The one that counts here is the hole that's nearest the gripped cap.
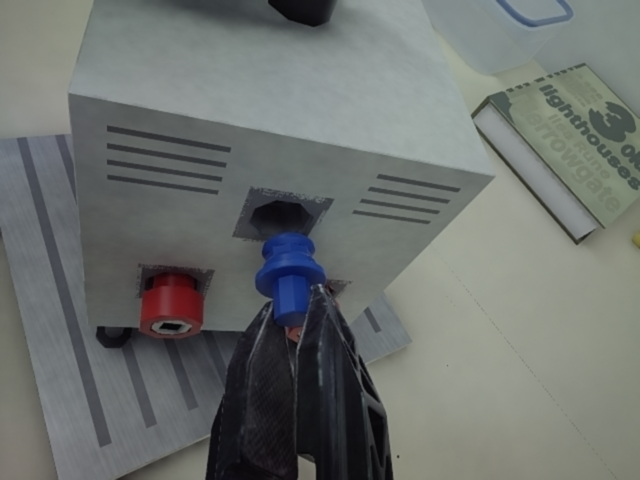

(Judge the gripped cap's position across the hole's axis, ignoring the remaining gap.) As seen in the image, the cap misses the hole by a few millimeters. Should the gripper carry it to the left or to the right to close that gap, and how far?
To the left, 2.1 mm
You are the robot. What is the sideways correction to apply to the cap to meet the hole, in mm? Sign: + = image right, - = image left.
-2.1 mm
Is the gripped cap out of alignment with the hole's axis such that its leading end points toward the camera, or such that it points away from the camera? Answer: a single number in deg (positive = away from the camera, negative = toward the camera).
1
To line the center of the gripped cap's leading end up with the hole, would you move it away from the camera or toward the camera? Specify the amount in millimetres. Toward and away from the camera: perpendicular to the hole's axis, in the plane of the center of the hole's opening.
8.9 mm toward
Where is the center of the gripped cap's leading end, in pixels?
(288, 244)
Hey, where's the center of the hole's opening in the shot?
(279, 220)
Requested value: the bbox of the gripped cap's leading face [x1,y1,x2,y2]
[262, 229, 313, 258]
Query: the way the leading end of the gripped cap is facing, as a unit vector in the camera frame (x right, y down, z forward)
[-0.10, -0.82, 0.56]
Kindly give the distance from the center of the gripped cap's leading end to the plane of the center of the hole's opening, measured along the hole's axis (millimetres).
3.9
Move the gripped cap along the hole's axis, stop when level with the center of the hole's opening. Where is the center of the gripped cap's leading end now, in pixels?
(287, 235)
